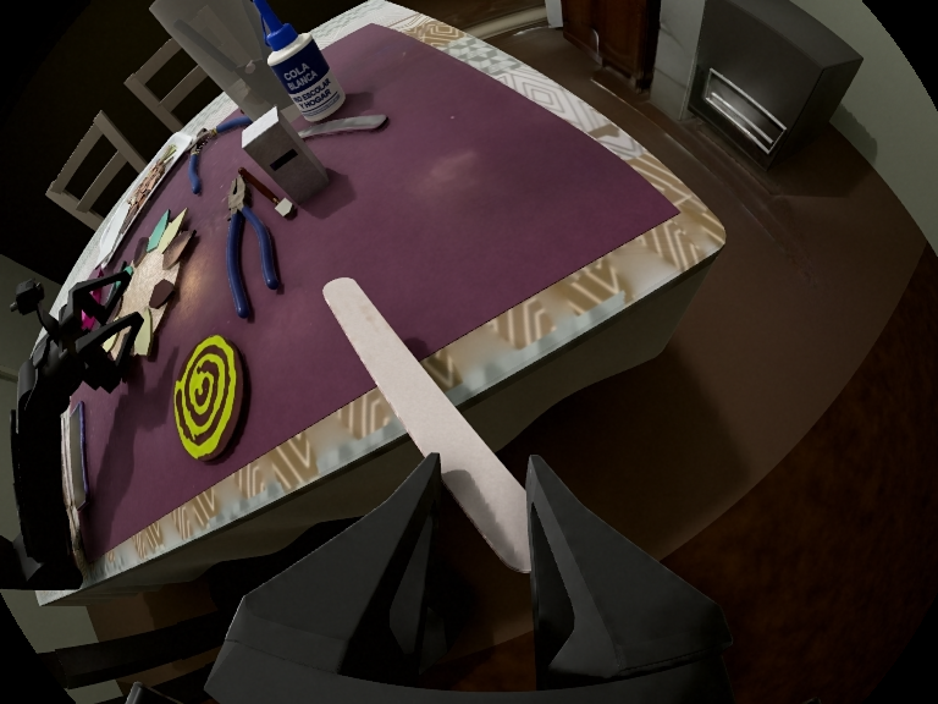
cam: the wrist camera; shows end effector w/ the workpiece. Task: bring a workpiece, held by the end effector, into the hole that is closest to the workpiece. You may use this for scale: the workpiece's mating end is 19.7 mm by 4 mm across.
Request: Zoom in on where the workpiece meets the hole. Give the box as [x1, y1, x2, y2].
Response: [170, 70, 500, 400]
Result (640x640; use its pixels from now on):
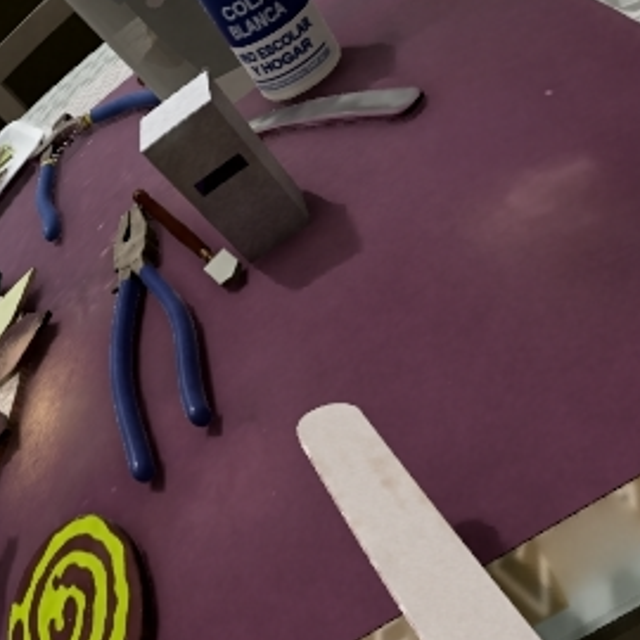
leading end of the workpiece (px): (321, 412)
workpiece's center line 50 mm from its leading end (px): (380, 501)
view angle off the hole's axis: 31°
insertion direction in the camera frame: [-0.43, -0.83, 0.34]
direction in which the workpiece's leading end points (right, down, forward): [-0.56, -0.58, 0.59]
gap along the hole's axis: 156.3 mm
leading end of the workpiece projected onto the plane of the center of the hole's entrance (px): (249, 156)
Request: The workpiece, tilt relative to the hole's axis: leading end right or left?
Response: left
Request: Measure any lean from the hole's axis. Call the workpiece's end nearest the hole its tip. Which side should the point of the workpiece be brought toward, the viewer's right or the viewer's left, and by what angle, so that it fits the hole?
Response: The viewer's right, 7°
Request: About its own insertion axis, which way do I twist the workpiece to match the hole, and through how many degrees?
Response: Counterclockwise, through 27 degrees.
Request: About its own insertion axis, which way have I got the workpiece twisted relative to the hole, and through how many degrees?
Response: Clockwise, through 27 degrees.
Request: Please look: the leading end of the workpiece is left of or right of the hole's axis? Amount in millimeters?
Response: right, 14.0 mm
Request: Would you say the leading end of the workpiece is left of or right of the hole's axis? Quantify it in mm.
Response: right, 14.0 mm
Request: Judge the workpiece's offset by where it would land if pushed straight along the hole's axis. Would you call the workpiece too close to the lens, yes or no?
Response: Yes
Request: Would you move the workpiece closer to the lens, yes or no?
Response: No
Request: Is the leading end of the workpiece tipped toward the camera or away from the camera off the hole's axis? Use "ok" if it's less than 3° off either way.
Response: away
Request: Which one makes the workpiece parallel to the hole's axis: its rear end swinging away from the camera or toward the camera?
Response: away
